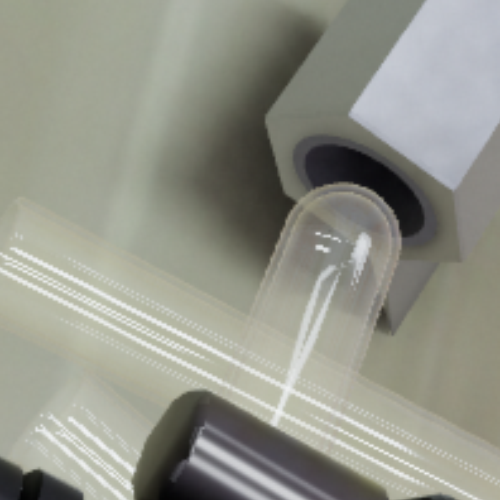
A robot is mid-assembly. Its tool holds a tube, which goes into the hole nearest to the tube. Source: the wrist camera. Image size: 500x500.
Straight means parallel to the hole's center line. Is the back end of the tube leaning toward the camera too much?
Yes

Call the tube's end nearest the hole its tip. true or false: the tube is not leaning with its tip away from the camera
false

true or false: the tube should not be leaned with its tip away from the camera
true

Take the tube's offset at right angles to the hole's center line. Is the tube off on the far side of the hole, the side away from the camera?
No

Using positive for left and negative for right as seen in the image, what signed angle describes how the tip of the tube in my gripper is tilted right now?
11.7°
